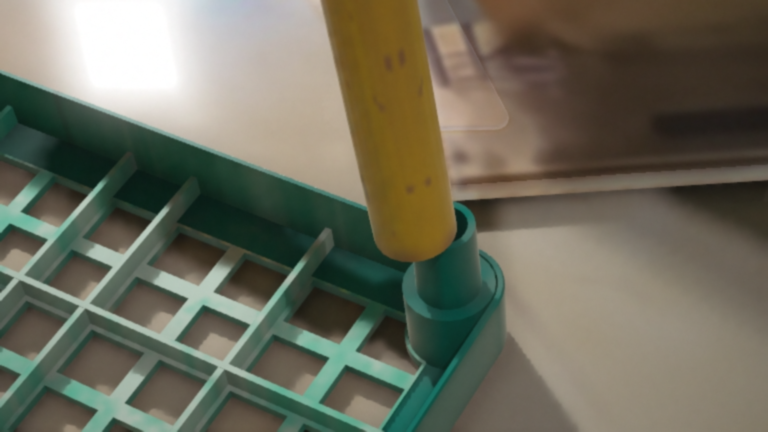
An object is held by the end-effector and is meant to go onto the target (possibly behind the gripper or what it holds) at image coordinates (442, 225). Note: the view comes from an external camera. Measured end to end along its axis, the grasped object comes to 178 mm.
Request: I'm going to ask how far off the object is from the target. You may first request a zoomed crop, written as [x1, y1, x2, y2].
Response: [280, 40, 580, 340]
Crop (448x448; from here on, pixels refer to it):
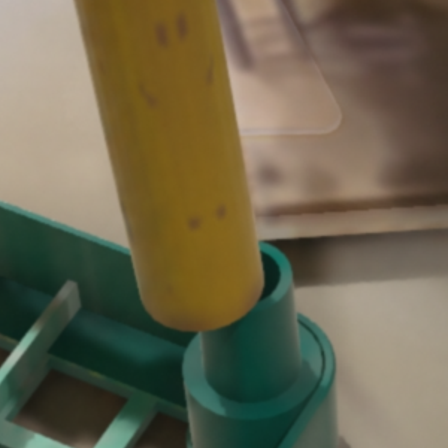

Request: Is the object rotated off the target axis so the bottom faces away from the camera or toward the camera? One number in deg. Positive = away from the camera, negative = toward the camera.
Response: -3

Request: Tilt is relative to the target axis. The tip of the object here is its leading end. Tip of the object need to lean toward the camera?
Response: No

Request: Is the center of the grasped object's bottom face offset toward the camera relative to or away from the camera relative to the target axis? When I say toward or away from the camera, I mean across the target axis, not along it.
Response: toward

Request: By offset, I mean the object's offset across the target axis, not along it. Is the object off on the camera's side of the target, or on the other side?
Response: the camera's side

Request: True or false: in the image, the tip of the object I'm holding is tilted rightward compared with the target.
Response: True

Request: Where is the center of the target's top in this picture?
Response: [242, 276]

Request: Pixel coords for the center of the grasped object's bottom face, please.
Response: [202, 285]

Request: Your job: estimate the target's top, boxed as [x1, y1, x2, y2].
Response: [194, 240, 292, 313]

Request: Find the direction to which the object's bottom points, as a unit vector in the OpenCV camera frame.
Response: [0.15, 0.69, 0.71]

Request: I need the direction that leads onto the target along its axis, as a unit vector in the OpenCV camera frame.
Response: [0.09, 0.66, 0.74]

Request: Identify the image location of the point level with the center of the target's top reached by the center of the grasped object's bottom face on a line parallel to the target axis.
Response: [203, 298]

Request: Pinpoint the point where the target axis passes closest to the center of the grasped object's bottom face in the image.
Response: [241, 263]
